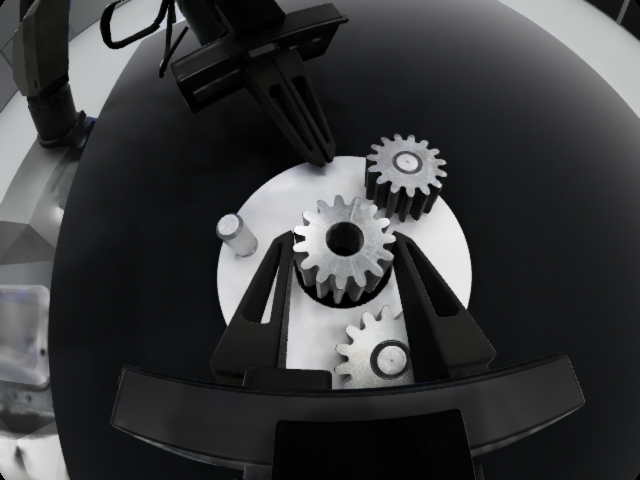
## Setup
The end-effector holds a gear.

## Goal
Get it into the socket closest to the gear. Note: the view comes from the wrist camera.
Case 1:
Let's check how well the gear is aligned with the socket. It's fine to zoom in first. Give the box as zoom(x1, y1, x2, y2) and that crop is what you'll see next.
zoom(250, 140, 460, 350)
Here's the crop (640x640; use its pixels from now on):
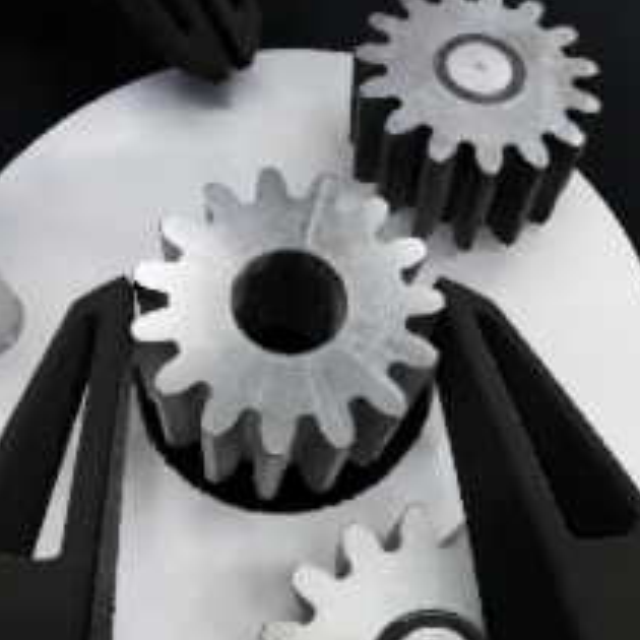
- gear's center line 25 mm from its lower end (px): (288, 304)
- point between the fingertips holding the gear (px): (283, 294)
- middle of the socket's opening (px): (283, 363)
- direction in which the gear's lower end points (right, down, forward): [0.02, 0.42, 0.91]
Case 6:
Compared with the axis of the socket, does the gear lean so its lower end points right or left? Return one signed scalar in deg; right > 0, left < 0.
-4.9
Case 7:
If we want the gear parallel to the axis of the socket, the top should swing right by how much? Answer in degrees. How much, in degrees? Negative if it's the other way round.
-4.9
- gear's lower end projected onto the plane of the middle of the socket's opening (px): (278, 376)
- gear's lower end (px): (278, 369)
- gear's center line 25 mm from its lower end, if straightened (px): (272, 304)
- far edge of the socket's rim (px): (271, 230)
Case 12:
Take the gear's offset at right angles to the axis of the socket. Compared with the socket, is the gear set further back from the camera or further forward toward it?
Further forward
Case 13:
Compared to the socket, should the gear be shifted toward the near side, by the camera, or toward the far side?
Toward the far side, 2.3 mm.
